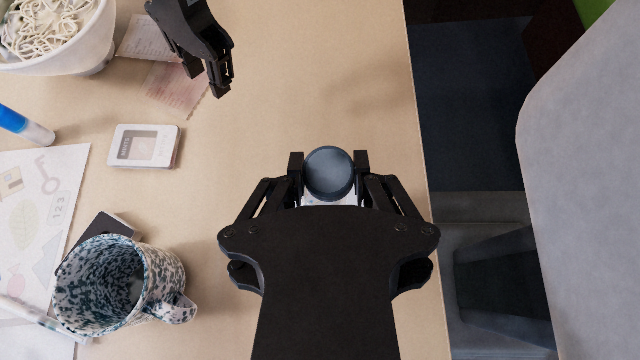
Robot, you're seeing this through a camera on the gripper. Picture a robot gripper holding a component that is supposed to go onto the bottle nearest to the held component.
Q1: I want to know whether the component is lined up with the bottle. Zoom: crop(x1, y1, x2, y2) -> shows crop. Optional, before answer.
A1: crop(260, 130, 360, 230)
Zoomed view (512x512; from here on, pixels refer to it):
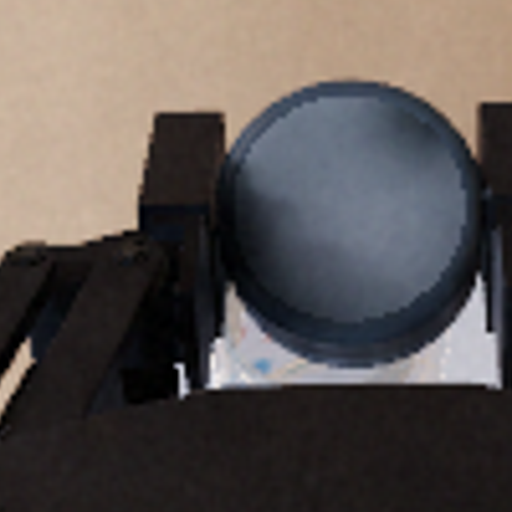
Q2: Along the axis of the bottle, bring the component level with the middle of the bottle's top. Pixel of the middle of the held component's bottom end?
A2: [356, 258]
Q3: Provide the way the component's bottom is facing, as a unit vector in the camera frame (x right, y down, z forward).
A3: [0.07, 0.21, 0.98]
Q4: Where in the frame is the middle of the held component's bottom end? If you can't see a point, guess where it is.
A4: [354, 241]
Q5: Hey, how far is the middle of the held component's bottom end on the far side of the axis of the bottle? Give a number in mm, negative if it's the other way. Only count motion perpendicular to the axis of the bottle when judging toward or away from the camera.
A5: +4.7
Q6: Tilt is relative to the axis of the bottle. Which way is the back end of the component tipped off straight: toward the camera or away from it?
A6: The back end is tipped toward the camera.
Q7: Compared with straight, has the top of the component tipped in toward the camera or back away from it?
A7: It has tipped 6.2 degrees in toward the camera.
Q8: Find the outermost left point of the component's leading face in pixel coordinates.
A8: [227, 261]
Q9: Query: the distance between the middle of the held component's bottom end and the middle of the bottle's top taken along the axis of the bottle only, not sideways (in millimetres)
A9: 6.2 mm
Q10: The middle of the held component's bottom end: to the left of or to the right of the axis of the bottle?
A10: right
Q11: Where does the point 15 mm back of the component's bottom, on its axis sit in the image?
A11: [349, 212]
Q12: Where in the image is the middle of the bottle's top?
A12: [317, 301]
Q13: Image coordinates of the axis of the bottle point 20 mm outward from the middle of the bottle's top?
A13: [306, 249]
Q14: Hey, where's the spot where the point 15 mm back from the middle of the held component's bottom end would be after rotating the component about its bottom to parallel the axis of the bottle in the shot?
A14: [349, 198]
